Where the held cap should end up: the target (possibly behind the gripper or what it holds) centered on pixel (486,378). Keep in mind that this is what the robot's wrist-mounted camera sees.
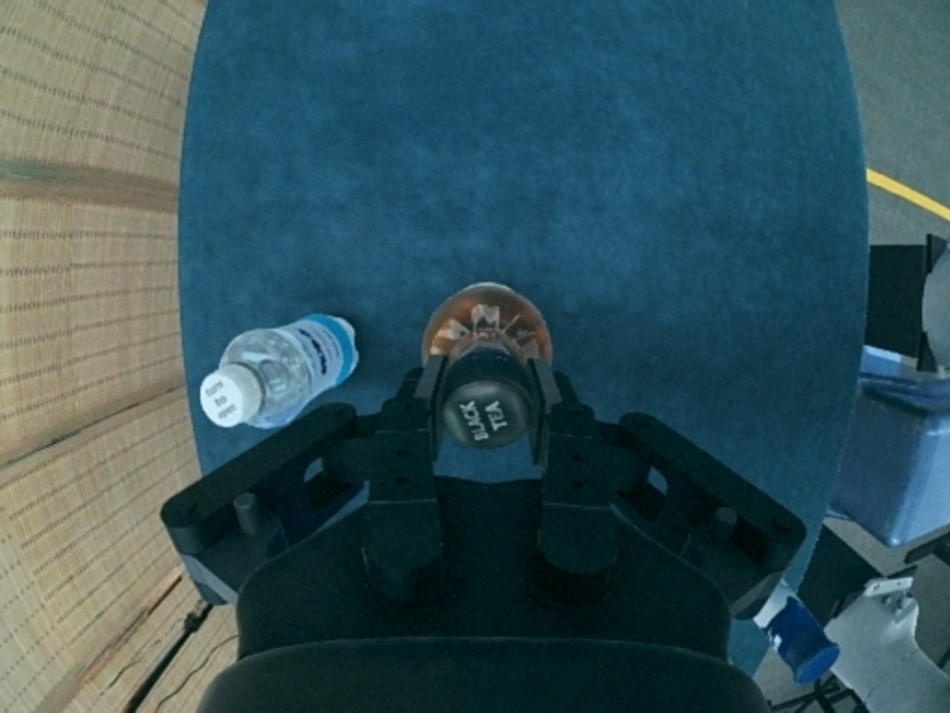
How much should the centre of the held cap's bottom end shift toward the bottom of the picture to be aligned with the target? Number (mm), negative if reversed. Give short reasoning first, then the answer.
Leading end at [487, 387], target at [486, 378]
Gap along the axis ≈ 12.9 mm
Pushed straight on, it lands at [487, 378]
Its miss has a component of 0.5 px toward the bottom of the picture
Scale that way ≈ 2.63 px/mm
Offset = 0.5 / 2.63 = 0.2 mm
Answer: -0.2
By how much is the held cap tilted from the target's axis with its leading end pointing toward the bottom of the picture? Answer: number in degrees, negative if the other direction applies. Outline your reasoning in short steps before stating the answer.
Leading end at [487, 387]
10 mm back along its center line: [487, 405]
If it were straight, that would be at [487, 395]
The difference has a component of 10.8 px toward the bottom of the picture
At about 2.98 px/mm, that's 10.8 / 2.98 = 3.6 mm
Its back end leans asin(3.6 / 10) = 21° that way, so its leading end points toward the top of the picture
Answer: -21
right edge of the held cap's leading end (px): [531, 387]
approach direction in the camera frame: [0.03, -0.18, 0.98]
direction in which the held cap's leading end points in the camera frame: [0.03, -0.53, 0.85]
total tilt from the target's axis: 21°
